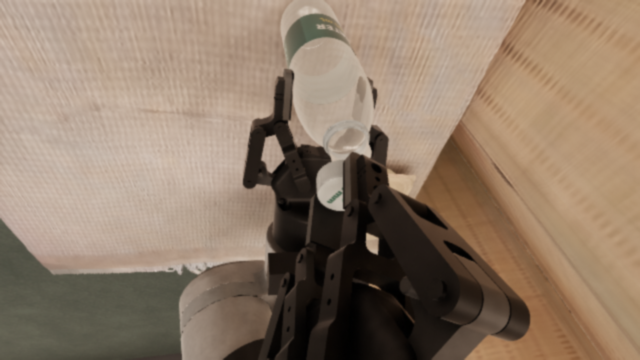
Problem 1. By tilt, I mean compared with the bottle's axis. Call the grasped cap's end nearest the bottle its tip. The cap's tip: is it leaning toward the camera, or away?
away
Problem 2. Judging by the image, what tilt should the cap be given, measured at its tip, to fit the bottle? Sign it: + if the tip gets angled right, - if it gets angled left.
-8°
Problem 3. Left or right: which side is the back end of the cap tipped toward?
Left
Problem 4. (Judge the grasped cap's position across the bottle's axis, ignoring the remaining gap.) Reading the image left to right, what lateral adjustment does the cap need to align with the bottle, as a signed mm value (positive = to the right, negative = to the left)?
+9.1 mm
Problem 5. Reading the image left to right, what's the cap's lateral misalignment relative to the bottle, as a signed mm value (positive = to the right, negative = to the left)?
-9.1 mm
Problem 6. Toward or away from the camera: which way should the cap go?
Away from the camera
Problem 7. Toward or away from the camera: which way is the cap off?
Toward the camera
